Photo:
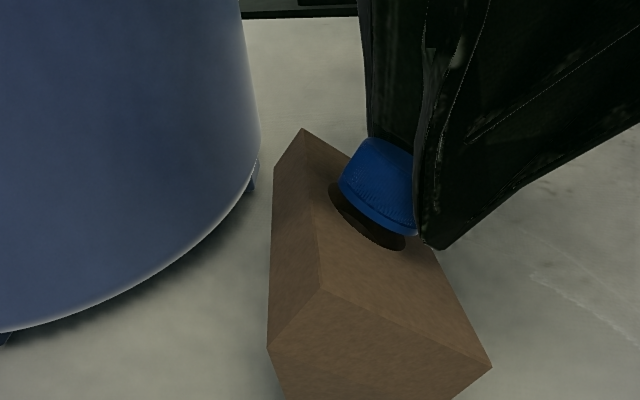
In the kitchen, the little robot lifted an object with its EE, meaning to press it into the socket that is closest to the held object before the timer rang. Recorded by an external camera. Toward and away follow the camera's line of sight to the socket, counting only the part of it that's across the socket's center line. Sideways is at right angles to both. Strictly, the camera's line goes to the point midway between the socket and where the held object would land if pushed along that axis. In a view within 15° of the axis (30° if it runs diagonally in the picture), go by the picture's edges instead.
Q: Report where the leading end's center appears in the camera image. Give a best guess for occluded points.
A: (378,204)
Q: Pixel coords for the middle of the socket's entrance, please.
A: (367,214)
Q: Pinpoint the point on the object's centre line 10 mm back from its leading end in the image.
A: (397,177)
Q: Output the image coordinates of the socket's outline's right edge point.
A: (405,247)
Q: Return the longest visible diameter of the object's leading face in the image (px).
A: 96 px
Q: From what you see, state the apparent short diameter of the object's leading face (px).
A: 30 px
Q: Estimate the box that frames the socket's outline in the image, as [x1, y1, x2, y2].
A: [327, 182, 405, 251]
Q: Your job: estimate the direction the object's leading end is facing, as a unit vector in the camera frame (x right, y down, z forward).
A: [-0.49, 0.78, 0.38]
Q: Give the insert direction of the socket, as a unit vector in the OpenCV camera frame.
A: [-0.57, 0.73, 0.38]
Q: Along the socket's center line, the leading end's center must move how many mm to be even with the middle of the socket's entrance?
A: 4.9 mm
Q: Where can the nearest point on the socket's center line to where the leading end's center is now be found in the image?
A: (377,203)
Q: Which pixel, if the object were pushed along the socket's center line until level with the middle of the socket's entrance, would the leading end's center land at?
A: (368,215)
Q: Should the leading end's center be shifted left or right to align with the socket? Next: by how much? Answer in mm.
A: Left, 0.5 mm
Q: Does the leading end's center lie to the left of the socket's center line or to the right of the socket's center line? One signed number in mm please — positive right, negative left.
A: 0.5
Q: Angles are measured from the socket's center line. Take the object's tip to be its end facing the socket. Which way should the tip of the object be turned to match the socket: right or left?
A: Left
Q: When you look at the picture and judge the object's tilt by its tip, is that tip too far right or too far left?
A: The tip is too far right.
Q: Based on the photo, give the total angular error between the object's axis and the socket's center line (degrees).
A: 5°
